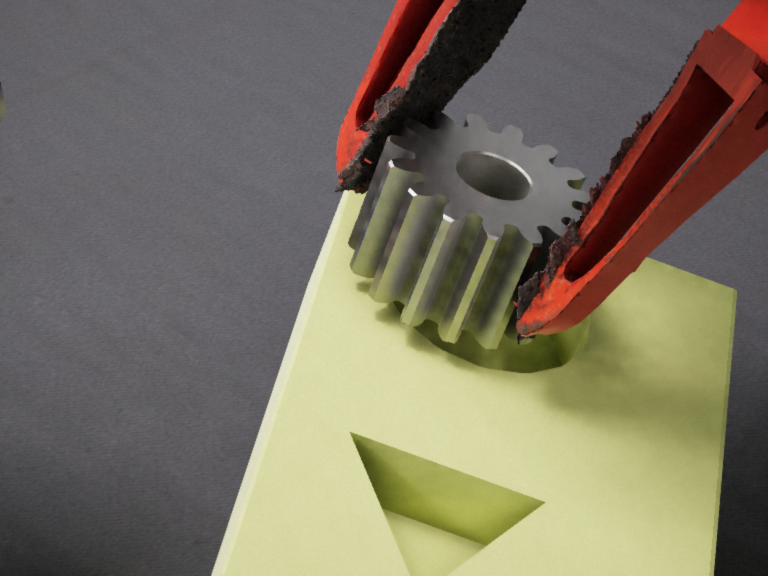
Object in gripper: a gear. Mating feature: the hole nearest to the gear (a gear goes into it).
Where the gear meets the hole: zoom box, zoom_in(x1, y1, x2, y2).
zoom_in(220, 40, 670, 490)
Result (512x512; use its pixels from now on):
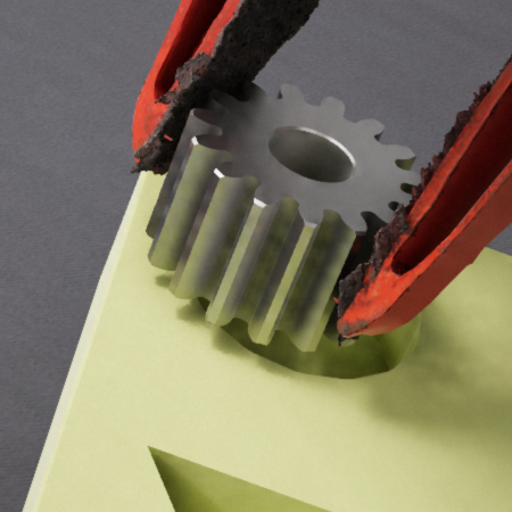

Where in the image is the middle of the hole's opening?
(303, 289)

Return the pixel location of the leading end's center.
(262, 272)

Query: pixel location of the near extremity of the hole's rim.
(272, 362)

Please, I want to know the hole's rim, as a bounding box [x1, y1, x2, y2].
[185, 205, 421, 378]

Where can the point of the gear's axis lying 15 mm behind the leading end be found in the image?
(291, 203)

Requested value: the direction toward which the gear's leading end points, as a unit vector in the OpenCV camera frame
[-0.31, 0.77, 0.55]

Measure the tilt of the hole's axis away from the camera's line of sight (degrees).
52

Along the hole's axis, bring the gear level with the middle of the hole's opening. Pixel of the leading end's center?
(257, 285)

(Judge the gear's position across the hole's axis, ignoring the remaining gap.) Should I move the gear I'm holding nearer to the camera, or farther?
I should move it farther.

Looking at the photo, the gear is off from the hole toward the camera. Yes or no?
Yes

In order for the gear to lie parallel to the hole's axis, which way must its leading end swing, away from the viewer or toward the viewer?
away

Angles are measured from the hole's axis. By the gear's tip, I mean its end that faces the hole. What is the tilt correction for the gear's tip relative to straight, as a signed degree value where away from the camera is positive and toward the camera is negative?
+5°

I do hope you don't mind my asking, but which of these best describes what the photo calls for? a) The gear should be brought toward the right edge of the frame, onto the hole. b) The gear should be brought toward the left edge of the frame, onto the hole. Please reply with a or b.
a

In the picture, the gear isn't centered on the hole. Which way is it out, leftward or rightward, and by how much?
Leftward, 7.6 mm
